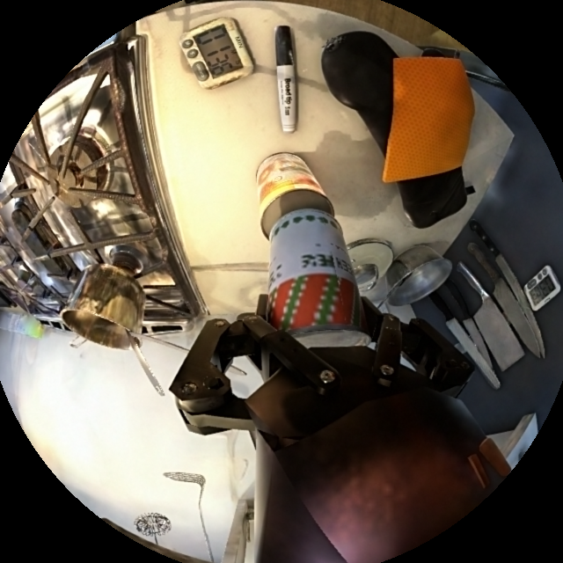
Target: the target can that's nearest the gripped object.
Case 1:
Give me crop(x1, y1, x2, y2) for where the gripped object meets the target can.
crop(110, 120, 390, 400)
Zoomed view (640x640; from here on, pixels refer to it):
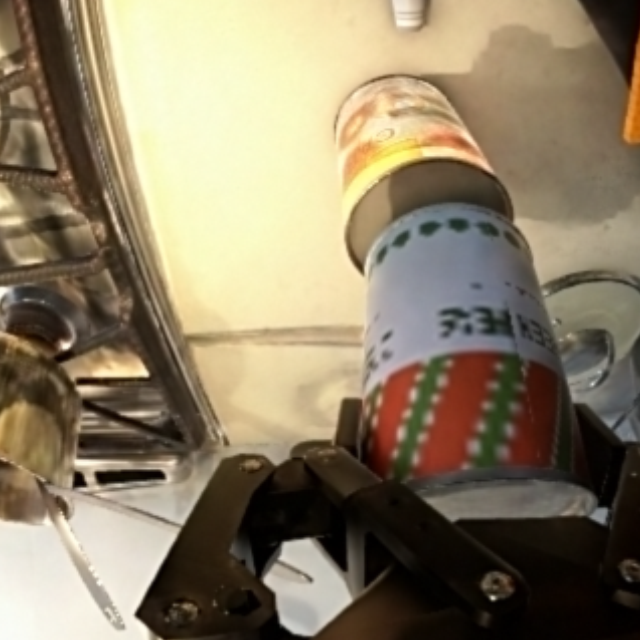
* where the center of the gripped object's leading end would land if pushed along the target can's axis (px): (445, 259)
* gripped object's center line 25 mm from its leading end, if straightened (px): (462, 313)
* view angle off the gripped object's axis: 42.0°
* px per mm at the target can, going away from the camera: 1.8
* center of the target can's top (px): (431, 234)
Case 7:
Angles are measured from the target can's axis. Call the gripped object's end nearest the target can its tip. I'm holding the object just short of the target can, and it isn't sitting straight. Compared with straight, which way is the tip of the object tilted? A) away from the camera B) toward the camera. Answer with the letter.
A
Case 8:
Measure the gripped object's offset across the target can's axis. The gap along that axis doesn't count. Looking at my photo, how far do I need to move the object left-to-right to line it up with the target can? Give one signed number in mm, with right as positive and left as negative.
-2.1 mm
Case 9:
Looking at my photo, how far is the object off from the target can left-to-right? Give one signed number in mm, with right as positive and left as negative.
+2.1 mm
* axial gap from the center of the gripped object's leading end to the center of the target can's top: 9.2 mm
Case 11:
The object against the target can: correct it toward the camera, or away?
toward the camera
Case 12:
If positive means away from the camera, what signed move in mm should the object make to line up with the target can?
-16.7 mm
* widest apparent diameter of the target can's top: 173 px
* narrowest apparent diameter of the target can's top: 133 px
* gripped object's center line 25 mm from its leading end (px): (454, 313)
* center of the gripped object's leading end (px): (449, 272)
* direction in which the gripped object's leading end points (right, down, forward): [0.00, -0.80, 0.60]
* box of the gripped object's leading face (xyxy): [365, 202, 531, 328]
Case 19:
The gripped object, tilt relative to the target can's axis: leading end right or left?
right
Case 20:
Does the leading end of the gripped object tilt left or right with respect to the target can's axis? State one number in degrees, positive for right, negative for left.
7.0
